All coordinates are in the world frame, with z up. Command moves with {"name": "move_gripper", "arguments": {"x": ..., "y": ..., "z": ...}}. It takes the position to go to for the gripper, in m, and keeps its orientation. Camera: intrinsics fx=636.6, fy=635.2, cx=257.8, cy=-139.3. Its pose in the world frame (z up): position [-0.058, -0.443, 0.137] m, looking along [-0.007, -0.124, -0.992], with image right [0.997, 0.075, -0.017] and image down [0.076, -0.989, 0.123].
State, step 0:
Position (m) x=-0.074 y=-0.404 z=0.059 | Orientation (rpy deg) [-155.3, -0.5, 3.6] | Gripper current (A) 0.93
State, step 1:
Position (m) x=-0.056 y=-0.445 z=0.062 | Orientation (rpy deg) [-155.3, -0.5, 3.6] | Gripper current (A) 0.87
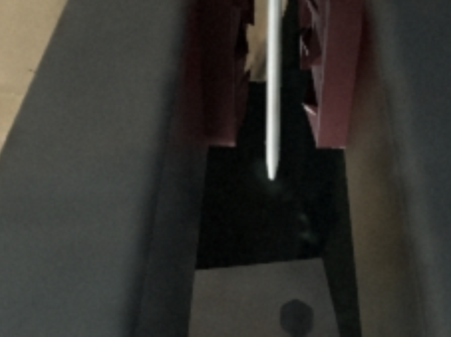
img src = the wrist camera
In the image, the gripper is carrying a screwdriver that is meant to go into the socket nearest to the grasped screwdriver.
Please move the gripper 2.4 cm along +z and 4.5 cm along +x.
{"name": "move_gripper", "arguments": {"x": -0.011, "y": -0.445, "z": 0.086}}
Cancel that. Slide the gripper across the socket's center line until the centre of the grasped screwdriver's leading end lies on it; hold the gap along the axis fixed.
{"name": "move_gripper", "arguments": {"x": -0.051, "y": -0.446, "z": 0.066}}
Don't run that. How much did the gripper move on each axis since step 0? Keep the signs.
x=0.018 y=-0.041 z=0.003
